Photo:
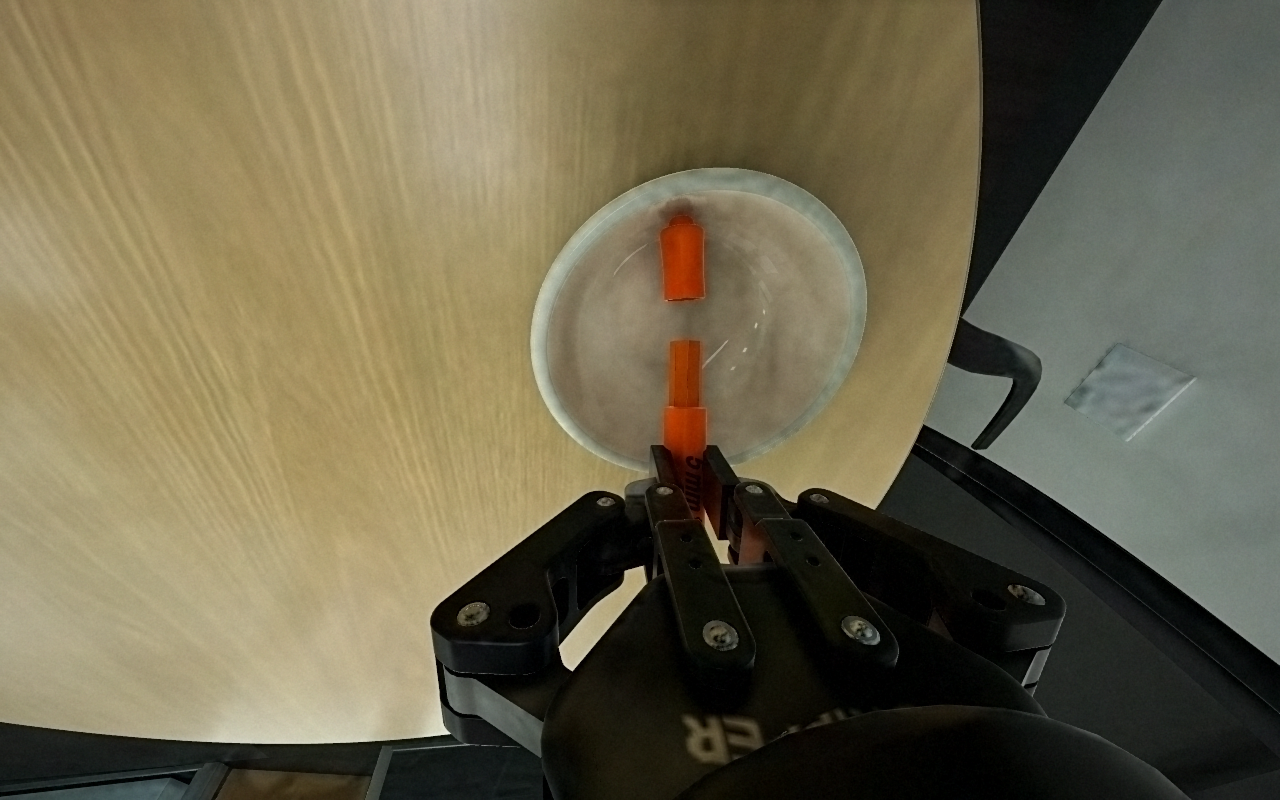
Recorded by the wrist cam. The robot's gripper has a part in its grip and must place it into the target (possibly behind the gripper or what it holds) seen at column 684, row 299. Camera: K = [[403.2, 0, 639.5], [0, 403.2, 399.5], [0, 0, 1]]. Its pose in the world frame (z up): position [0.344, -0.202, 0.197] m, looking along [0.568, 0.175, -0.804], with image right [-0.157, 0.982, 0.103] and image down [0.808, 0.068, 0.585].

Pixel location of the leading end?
(686, 341)

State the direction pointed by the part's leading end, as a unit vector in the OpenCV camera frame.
[0.01, -1.00, -0.05]

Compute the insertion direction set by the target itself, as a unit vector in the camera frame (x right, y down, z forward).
[-0.07, -0.98, -0.17]

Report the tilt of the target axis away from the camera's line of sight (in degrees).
86.2 degrees

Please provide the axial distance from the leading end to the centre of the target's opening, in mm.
17.7 mm

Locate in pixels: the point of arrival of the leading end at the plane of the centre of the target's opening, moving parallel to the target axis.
(684, 297)

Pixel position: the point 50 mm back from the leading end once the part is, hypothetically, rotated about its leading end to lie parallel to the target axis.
(691, 458)

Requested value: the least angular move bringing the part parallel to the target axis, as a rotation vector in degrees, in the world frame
[-3, 6, 5]

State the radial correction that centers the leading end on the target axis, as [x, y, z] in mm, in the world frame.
[3.9, 2.7, -8.7]

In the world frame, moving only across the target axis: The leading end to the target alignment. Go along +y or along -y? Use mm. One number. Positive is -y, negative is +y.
-2.7

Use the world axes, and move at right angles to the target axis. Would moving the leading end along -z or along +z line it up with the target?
-z

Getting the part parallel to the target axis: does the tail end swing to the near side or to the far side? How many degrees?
far side, 7.7 degrees

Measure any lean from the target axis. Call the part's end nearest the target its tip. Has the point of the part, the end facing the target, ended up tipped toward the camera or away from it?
Away from it

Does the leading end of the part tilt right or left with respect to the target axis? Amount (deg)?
right, 3.7 degrees

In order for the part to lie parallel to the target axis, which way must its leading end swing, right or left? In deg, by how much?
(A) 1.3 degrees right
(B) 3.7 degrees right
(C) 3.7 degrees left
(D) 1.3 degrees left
C

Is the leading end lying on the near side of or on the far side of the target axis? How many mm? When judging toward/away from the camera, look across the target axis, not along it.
Hard to tell from this view: somewhere between 17.0 mm to the near side and 9.0 mm to the far side. A closer look or another angle would help.

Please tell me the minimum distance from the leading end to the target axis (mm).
9.9 mm
